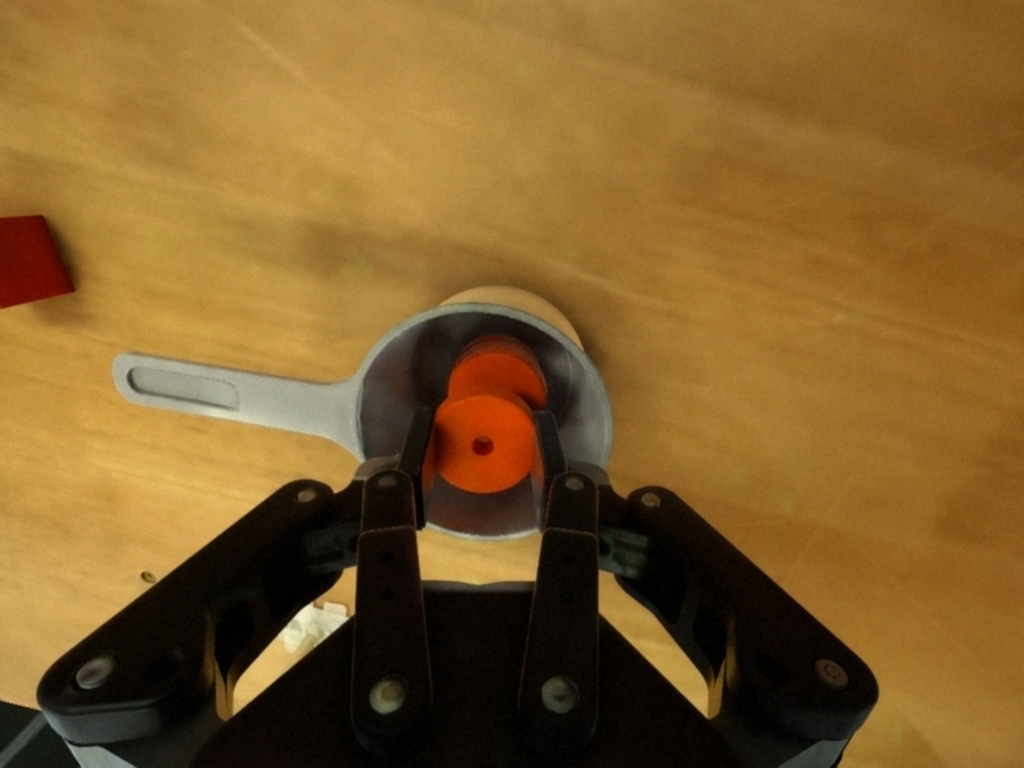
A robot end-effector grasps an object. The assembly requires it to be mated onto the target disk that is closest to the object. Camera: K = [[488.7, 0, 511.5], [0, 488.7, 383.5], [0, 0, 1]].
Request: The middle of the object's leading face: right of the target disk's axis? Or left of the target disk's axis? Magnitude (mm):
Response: Left, 1.0 mm
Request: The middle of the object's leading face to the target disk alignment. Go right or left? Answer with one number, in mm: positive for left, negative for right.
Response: -1.0
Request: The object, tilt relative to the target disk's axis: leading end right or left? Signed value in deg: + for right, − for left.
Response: -6
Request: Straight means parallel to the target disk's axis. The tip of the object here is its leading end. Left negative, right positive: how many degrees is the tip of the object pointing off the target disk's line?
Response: -6°
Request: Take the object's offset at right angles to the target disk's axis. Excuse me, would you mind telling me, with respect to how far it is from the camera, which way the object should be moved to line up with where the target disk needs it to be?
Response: Nearer the camera
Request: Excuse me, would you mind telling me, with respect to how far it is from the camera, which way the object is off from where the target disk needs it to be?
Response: Too far from the camera
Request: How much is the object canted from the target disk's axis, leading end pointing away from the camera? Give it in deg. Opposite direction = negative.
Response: 2
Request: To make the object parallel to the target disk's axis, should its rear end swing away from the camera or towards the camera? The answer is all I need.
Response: Away
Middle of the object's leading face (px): (484, 432)
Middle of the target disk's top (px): (496, 400)
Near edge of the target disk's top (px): (509, 354)
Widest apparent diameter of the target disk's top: 100 px
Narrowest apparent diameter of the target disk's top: 90 px
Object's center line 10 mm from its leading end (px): (483, 446)
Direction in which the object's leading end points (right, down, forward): [-0.03, -0.37, 0.93]
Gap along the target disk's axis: 15.0 mm
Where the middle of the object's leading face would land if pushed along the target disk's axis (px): (489, 414)
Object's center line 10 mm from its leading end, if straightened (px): (480, 447)
